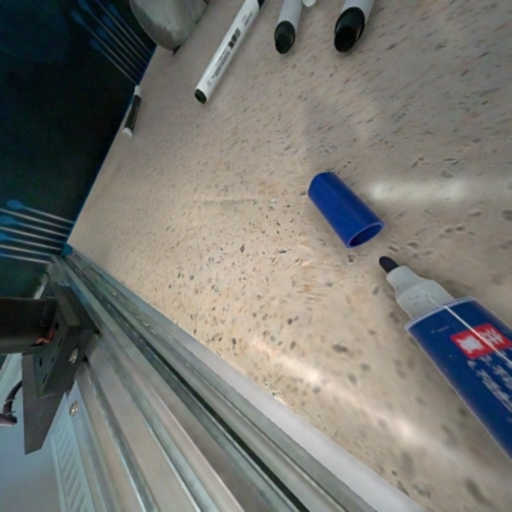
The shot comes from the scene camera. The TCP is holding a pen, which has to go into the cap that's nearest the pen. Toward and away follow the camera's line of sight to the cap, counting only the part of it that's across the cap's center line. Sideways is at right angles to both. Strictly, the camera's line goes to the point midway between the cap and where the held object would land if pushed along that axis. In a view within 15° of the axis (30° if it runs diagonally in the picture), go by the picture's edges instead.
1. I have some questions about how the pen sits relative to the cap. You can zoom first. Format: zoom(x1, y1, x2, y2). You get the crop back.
zoom(320, 200, 460, 340)
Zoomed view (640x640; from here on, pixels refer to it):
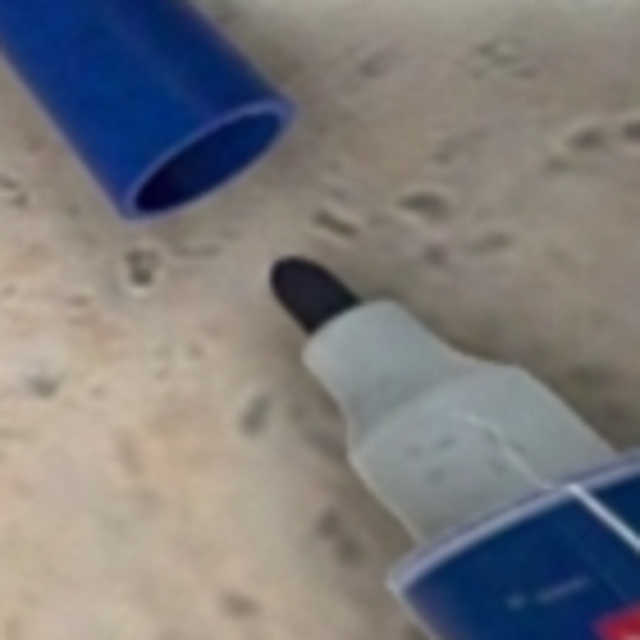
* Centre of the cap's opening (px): (205, 165)
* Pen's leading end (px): (278, 261)
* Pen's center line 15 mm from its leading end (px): (423, 408)
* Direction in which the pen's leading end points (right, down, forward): [-0.21, -0.70, 0.68]
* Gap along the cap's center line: 8.7 mm
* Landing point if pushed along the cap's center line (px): (212, 184)
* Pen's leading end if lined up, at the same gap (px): (275, 246)

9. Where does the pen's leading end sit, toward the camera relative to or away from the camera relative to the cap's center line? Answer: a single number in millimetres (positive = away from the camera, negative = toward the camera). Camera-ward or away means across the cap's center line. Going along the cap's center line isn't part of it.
5.1

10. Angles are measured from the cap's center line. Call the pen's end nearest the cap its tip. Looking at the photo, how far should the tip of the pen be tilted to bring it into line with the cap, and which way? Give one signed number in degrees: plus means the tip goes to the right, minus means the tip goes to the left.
3°

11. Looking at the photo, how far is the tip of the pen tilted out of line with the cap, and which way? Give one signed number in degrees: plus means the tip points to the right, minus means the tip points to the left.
-3°

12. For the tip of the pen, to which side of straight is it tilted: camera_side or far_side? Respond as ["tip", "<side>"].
["tip", "far_side"]
